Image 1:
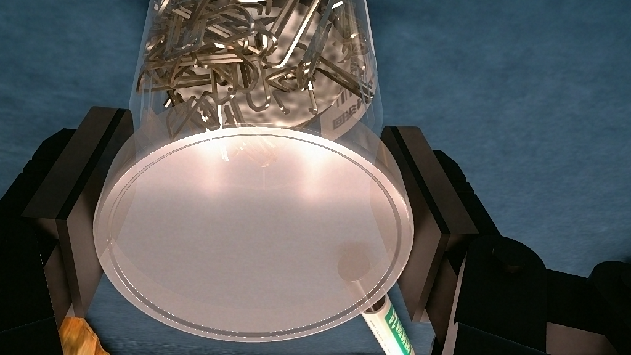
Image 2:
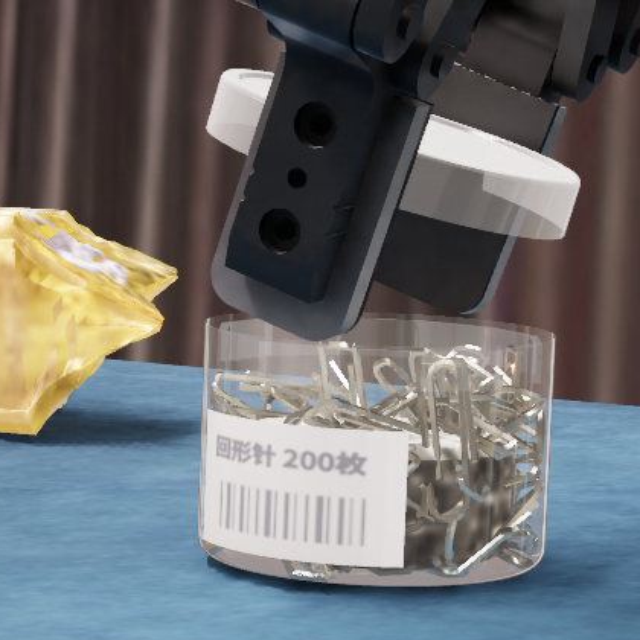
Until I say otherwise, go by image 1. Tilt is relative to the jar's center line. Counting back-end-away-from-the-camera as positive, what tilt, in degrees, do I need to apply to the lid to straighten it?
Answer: 15 degrees
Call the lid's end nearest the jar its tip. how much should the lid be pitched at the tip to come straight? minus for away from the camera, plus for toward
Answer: +15°
